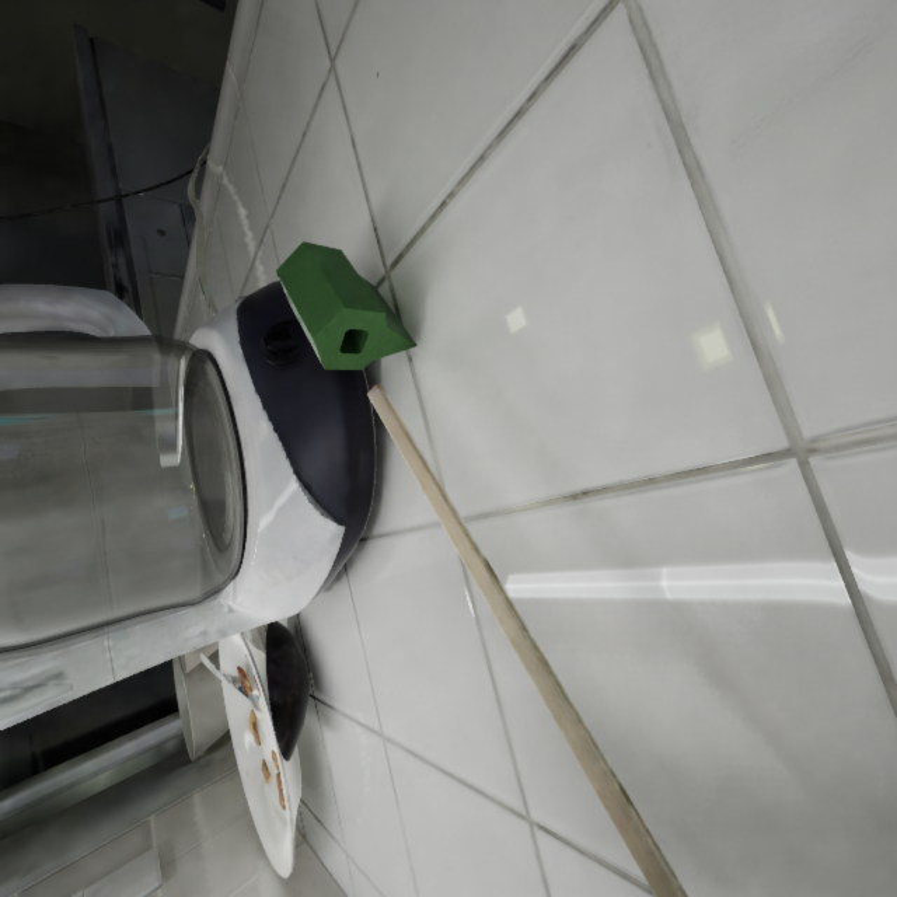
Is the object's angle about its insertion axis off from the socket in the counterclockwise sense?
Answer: No.
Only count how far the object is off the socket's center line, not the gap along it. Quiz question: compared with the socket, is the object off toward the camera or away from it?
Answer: Toward it
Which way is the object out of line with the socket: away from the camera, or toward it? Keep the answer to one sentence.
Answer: It is out of line toward the camera.
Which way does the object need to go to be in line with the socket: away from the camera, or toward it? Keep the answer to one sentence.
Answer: It needs to go away from the camera.
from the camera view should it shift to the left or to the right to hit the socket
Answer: to the right
